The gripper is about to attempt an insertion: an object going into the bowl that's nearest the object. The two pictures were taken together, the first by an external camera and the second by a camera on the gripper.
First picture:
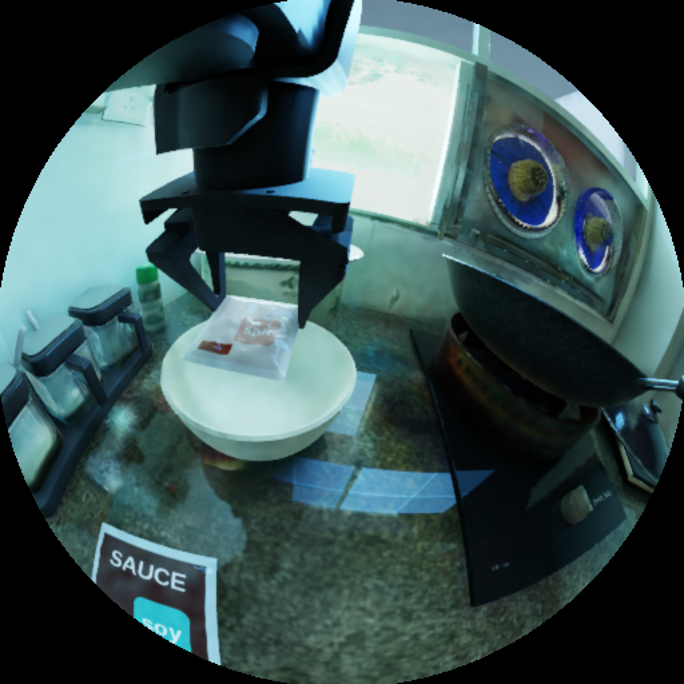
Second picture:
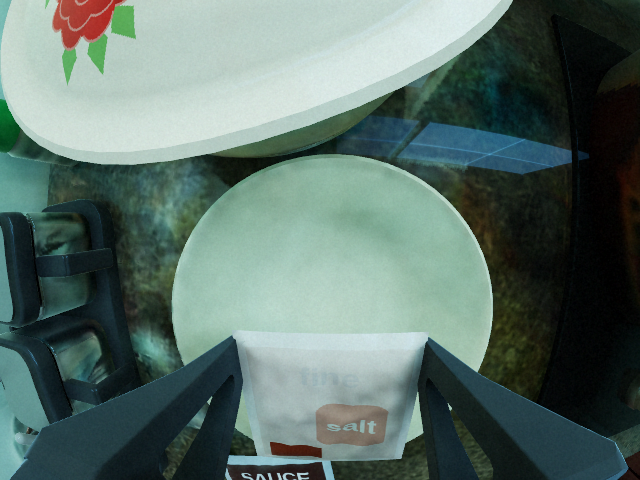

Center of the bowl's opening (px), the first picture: (257, 354)
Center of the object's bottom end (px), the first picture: (248, 329)
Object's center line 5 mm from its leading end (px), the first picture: (247, 323)
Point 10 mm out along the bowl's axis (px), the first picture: (257, 344)
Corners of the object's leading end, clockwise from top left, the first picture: (226, 295), (305, 306), (283, 381), (182, 360)
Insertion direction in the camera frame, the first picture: [-0.18, 0.84, 0.51]
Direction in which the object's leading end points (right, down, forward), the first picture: [-0.17, 0.72, 0.68]
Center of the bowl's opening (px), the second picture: (330, 333)
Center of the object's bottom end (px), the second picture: (329, 410)
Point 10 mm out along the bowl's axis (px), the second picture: (330, 341)
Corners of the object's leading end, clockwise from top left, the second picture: (231, 329), (428, 331), (401, 458), (257, 455)
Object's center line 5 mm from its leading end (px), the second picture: (329, 419)
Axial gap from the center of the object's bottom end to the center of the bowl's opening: 33.8 mm
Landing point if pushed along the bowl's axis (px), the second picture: (331, 370)
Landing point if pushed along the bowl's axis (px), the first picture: (250, 369)

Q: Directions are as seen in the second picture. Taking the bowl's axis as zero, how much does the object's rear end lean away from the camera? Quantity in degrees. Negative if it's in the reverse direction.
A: 12

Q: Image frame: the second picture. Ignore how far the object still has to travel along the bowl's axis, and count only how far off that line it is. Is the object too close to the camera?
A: No.

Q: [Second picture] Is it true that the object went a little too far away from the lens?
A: Yes
